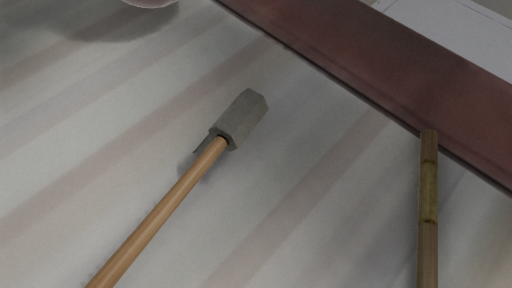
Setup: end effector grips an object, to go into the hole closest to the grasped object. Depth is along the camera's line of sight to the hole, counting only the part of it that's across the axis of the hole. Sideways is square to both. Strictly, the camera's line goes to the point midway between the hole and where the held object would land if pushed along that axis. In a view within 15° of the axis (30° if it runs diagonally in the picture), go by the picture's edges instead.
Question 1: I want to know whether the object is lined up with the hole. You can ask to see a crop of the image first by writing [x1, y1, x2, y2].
[140, 100, 240, 200]
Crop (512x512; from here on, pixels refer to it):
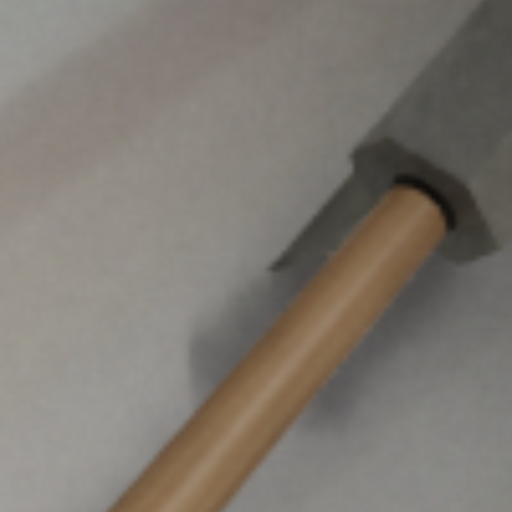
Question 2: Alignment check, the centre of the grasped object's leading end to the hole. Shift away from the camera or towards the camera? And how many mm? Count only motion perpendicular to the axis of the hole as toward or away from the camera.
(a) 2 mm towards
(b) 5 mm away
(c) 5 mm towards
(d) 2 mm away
d
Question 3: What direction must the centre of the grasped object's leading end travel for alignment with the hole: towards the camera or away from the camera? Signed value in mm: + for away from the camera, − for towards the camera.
2
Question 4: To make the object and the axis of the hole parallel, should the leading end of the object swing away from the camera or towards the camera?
Towards
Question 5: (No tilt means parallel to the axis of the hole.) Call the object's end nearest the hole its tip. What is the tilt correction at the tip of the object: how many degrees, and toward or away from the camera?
4° toward the camera
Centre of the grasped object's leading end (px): [420, 209]
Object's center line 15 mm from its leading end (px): [310, 340]
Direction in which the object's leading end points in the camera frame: [0.51, -0.67, 0.54]
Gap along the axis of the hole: 1 mm
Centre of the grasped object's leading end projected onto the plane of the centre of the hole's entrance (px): [429, 197]
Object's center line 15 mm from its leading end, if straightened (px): [308, 345]
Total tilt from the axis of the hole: 4 deg
